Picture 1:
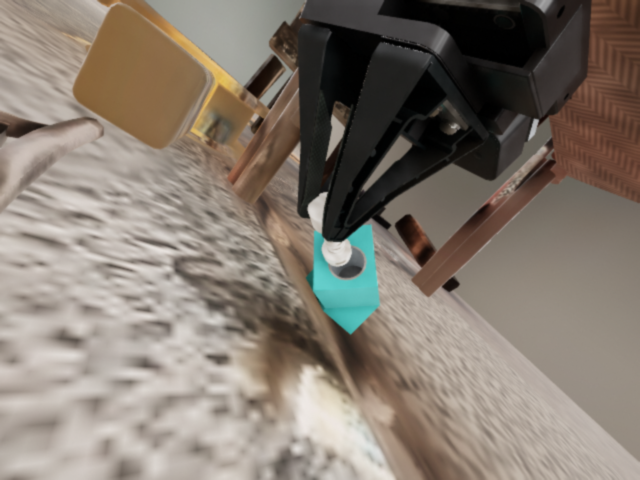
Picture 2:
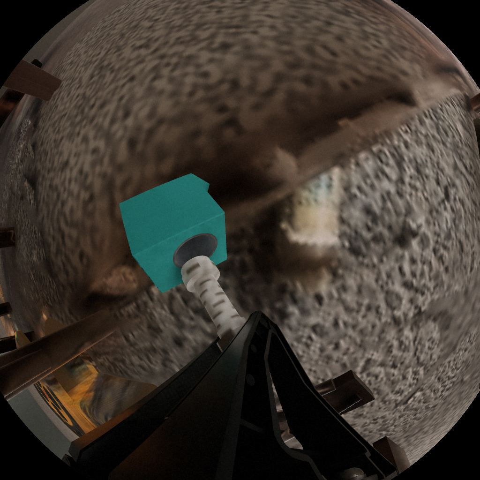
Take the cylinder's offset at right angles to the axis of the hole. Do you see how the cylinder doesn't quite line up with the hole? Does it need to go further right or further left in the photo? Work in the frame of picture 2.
It needs to go further right.
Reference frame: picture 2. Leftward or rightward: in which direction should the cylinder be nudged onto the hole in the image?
Rightward
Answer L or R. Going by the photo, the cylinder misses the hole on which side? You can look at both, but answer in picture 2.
L
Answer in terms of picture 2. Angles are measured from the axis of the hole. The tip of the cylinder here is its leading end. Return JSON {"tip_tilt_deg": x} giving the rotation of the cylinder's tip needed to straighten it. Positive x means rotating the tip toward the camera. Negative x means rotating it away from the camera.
{"tip_tilt_deg": 3}
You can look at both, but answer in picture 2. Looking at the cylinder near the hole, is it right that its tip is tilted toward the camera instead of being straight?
No
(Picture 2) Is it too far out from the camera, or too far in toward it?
Too far out from the camera, 4.8 mm.
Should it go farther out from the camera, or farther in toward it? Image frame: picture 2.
Farther in toward the camera, 4.8 mm.
